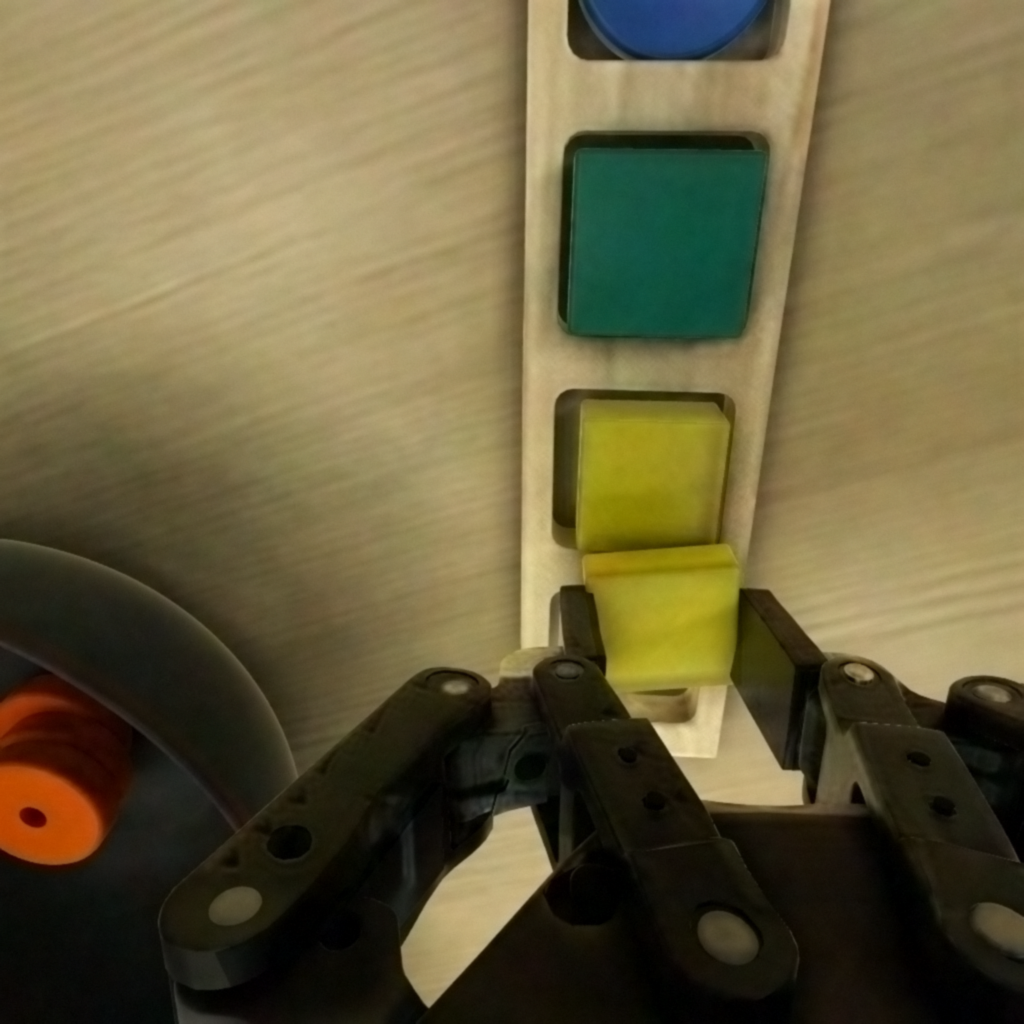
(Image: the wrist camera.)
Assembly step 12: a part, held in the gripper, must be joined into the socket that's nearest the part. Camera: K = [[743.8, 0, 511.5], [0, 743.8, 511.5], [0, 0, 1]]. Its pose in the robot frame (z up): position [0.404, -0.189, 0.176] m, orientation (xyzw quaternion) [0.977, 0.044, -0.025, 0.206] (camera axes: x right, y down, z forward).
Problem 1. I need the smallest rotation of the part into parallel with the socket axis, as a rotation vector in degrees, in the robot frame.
[-4, -3, 0]

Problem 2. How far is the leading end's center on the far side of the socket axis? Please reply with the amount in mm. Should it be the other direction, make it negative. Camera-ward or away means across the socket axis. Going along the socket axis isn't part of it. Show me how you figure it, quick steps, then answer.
Leading end at (656, 606), socket at (625, 659)
Gap along the axis ≈ 9.9 mm
Pushed straight in, it lands at (651, 585)
Its miss has a component of 69.4 px towards the camera
Scale that way ≈ 3.42 px/mm
Offset = 69.4 / 3.42 = 20.3 mm
=> -20.3

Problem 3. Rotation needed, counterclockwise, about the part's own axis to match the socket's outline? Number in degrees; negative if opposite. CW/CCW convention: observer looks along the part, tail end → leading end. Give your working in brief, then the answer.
Across its leading end, its midline runs from (585, 611) to (727, 601)
Matched to the socket, that would run from (585, 605) to (726, 607)
So it's rolled about 6° counterclockwise
=> -6

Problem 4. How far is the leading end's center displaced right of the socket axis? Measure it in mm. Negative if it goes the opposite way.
+9.5

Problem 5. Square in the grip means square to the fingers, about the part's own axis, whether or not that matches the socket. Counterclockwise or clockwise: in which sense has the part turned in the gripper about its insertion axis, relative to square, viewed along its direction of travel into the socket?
Counterclockwise

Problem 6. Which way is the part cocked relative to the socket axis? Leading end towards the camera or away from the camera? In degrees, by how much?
towards, 4 deg

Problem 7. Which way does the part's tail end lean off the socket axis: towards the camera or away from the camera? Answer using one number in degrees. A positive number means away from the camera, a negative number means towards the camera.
+4

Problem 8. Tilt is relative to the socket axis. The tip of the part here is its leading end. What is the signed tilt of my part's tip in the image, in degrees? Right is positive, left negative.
-2°

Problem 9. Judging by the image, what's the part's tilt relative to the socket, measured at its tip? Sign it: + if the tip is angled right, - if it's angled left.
-2°

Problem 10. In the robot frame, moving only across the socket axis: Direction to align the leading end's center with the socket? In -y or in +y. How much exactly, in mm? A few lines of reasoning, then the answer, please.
Move right ≈ -9.5 mm, along [0.96, 0.28, 0.00]
Move away from the camera ≈ 20.3 mm, along [0.28, -0.96, 0.00]
y: -9.5 × 0.28 + 20.3 × -0.96 = -22.1 mm
=> -y, 22.1 mm

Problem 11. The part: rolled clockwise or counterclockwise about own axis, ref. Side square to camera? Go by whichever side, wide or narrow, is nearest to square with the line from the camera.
clockwise

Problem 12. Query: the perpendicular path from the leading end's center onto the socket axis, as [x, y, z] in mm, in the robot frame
[-3.4, -22.1, 0.0]

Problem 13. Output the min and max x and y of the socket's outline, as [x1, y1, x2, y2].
[545, 589, 712, 724]

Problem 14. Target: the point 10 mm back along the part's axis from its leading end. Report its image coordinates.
(662, 632)

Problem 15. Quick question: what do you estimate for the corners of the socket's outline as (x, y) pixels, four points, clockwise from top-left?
(549, 589), (712, 595), (695, 724), (545, 717)

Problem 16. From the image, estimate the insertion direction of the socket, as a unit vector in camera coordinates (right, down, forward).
[0.07, -0.40, 0.91]

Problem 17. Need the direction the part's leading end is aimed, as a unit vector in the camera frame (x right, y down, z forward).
[0.02, -0.46, 0.89]

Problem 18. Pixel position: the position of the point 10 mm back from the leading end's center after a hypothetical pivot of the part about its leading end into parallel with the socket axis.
(661, 629)

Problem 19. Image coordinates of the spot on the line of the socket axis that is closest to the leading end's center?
(627, 682)
